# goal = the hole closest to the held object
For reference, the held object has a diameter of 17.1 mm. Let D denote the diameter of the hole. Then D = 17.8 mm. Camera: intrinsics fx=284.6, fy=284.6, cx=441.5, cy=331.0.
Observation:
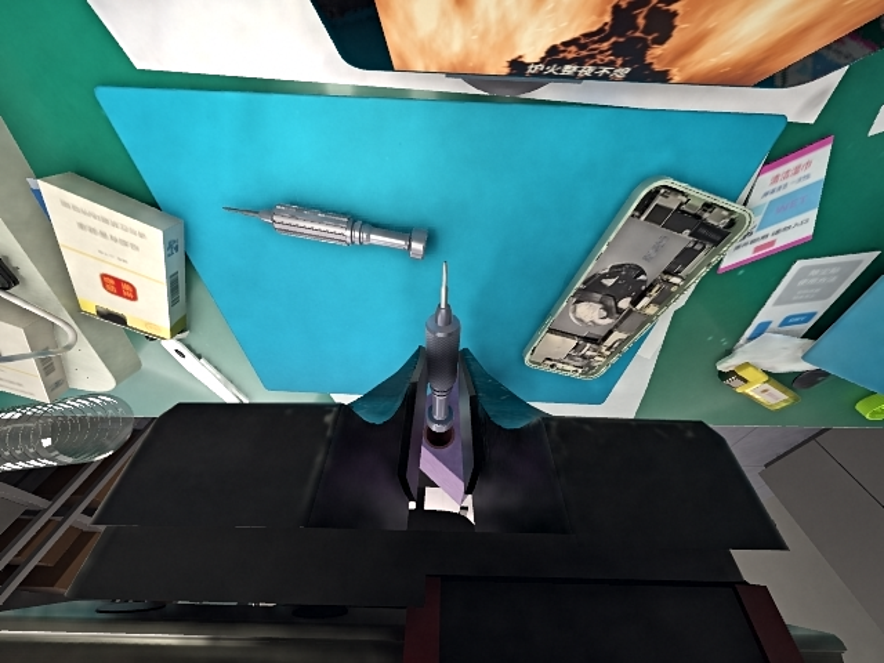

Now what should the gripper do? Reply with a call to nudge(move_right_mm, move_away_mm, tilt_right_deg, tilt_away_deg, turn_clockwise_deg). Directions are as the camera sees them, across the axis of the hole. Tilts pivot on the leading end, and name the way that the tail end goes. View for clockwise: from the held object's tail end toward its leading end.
nudge(-0.1, 0.3, 1, 2, 0)
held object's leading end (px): [440, 420]
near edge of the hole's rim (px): [438, 446]
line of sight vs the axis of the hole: 29°
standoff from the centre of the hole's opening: 17.4 mm
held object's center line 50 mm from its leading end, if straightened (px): [443, 368]
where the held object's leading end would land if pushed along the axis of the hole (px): [439, 434]
